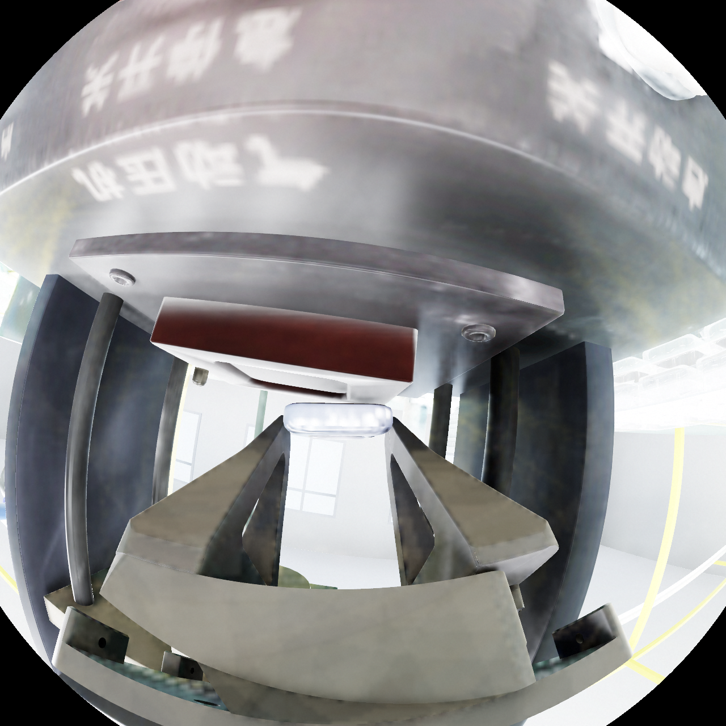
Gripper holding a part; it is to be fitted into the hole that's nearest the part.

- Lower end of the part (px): x=337, y=410
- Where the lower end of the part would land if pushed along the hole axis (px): x=339, y=395
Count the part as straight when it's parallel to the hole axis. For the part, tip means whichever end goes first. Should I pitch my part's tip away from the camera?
No.
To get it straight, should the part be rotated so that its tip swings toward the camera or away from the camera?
Toward the camera
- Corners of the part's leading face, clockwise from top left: x=281, y=400, x=396, y=403, x=375, y=416, x=295, y=415
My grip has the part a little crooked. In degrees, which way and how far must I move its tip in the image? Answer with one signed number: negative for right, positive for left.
-8°
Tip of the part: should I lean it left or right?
Right.
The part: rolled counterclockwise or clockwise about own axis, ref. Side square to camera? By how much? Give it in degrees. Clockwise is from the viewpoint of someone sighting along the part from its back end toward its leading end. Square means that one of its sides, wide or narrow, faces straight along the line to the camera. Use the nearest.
2 degrees clockwise
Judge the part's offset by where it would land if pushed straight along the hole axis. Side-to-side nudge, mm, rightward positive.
-20.3 mm
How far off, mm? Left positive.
-20.3 mm
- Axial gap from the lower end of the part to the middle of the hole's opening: 6.3 mm
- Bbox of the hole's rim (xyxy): [205, 358, 352, 401]
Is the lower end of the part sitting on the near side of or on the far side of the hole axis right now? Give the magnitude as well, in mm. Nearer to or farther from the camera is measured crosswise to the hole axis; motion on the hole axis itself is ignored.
Can't tell exactly from this view: probably between 0.0 mm and 11.0 mm to the far side. I'd look again from closer, or from another side.
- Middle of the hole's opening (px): x=289, y=384
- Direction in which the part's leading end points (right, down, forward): [0.00, -0.96, 0.28]
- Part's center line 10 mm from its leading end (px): x=336, y=435
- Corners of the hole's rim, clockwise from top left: x=205, y=358, x=352, y=382, x=349, y=401, x=251, y=385
